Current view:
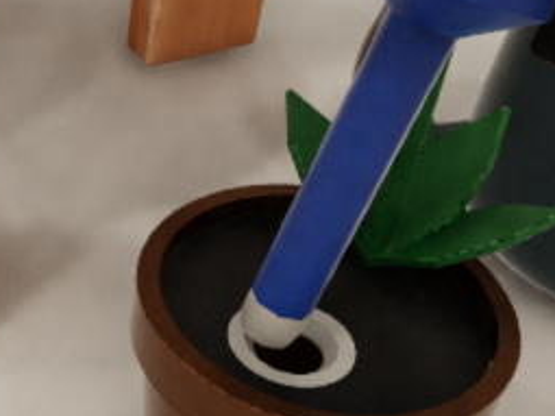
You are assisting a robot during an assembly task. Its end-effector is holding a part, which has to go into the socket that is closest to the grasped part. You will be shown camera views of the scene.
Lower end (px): x=265, y=332
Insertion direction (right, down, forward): [-0.09, 0.75, 0.66]
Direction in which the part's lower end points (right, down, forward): [-0.30, 0.77, 0.56]
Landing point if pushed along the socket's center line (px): x=261, y=346

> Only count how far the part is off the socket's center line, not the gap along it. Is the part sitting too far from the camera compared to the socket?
No

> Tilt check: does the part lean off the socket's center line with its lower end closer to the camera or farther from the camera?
Closer

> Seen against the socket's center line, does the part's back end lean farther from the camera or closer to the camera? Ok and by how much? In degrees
9 degrees farther

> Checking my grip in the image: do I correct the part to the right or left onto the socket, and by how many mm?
Right, 4.7 mm

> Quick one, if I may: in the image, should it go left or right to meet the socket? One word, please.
right

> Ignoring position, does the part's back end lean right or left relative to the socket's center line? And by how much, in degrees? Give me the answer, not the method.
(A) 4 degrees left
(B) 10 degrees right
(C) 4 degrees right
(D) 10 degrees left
B
